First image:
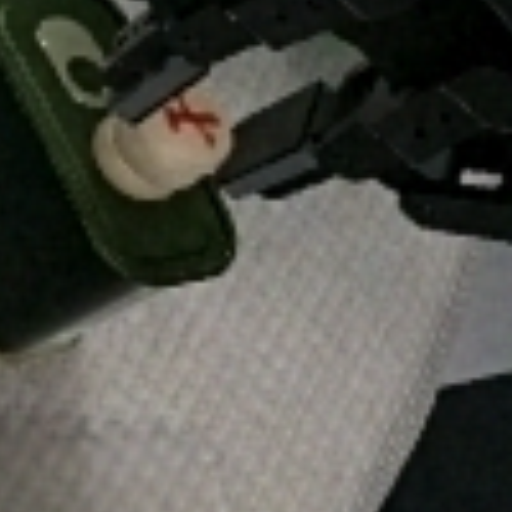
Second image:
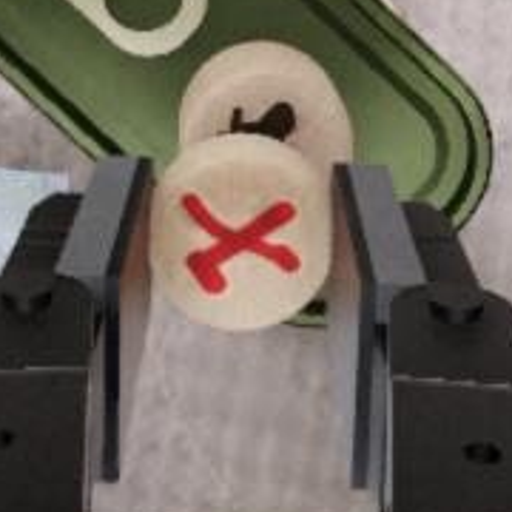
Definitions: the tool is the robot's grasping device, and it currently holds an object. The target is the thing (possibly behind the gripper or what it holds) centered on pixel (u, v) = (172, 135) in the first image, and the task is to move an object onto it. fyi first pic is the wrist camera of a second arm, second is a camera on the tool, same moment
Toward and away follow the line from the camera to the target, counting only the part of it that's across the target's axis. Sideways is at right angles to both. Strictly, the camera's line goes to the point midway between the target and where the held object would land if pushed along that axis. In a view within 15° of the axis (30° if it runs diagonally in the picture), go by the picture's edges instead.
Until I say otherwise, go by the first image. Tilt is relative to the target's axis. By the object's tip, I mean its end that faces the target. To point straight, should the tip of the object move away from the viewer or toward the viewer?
toward
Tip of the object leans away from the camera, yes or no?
Yes
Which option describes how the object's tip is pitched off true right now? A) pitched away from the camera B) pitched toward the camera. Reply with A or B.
A
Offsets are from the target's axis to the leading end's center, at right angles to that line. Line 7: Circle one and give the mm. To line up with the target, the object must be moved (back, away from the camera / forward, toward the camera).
Back, away from the camera, 7 mm
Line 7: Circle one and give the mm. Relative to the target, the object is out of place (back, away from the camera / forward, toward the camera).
Forward, toward the camera, 7 mm
